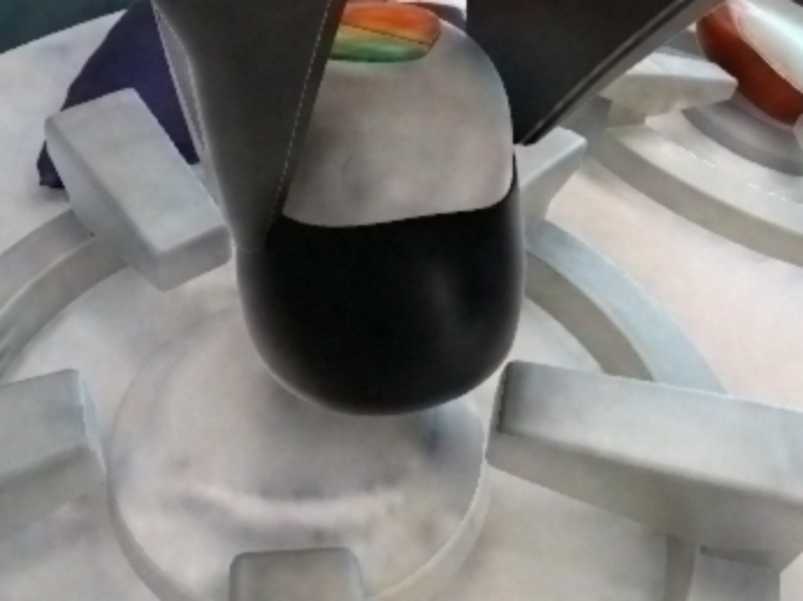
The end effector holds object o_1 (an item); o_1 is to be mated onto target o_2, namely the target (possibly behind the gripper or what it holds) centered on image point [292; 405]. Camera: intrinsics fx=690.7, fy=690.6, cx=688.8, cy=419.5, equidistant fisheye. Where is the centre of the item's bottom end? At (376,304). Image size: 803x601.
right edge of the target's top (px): (438,405)
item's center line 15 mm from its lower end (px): (382,180)
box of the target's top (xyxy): [150, 302, 437, 541]
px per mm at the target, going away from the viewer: 6.7
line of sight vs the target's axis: 40°
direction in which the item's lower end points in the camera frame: [-0.30, 0.67, 0.68]
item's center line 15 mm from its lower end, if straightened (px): (392,186)
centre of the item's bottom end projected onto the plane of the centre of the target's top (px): (369,385)
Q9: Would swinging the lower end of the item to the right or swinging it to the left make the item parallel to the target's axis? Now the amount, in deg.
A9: 4° left
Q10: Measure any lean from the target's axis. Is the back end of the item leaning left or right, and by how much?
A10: Left, 4°
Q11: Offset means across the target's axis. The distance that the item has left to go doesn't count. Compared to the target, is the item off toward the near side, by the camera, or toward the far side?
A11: Toward the far side, 3 mm.
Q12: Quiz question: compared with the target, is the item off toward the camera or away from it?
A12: Away from it
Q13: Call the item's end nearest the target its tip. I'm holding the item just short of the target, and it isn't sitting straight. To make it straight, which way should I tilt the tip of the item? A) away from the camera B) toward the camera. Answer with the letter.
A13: A
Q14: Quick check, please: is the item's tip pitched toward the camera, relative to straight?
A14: Yes
